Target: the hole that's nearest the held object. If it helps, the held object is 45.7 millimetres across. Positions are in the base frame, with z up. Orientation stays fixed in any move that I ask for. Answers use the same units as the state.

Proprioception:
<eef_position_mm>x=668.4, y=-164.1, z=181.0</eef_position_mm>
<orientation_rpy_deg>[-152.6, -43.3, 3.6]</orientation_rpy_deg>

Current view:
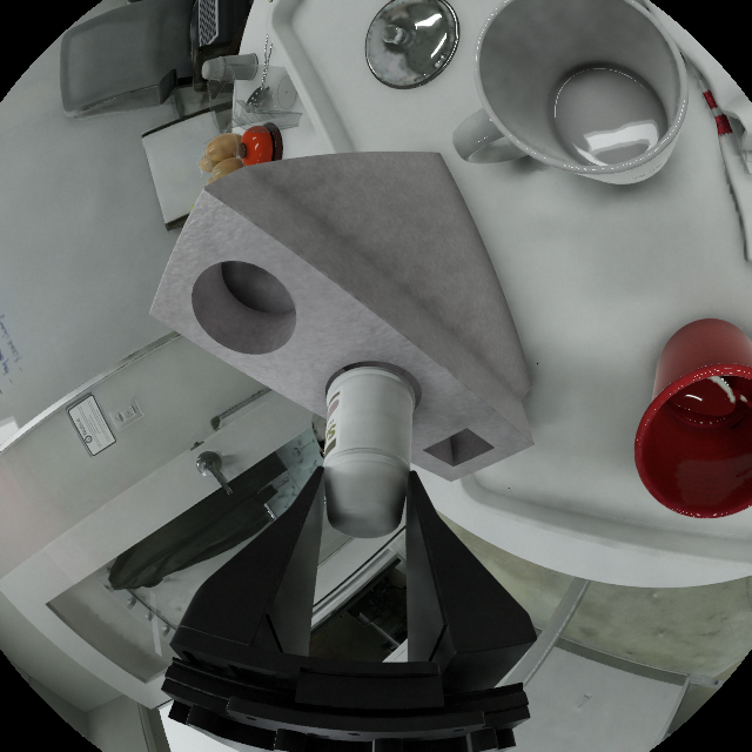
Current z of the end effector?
181.0 mm

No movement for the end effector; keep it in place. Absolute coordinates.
x=668.4, y=-164.1, z=181.0
